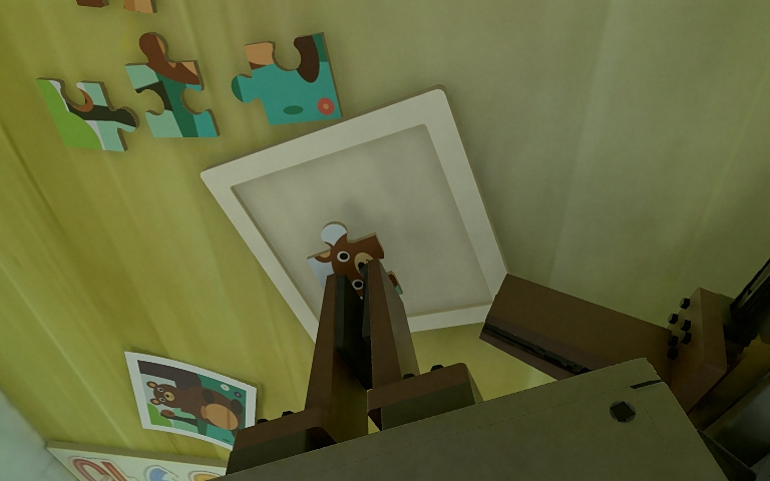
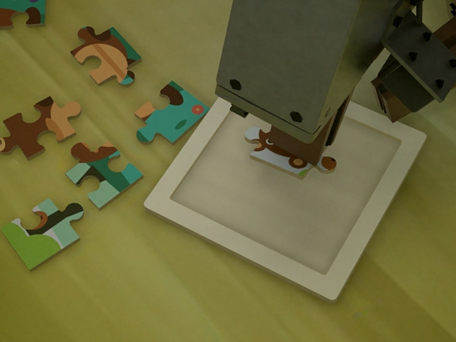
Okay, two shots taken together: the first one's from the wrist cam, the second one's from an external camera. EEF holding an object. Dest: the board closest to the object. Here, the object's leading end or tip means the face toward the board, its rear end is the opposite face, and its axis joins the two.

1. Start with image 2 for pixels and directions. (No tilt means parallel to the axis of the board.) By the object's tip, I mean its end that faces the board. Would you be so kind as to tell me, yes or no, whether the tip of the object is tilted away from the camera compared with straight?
No
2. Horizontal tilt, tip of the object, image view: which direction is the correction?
Right
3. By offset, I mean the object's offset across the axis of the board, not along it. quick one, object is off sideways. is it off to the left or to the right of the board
to the right
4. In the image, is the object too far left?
No
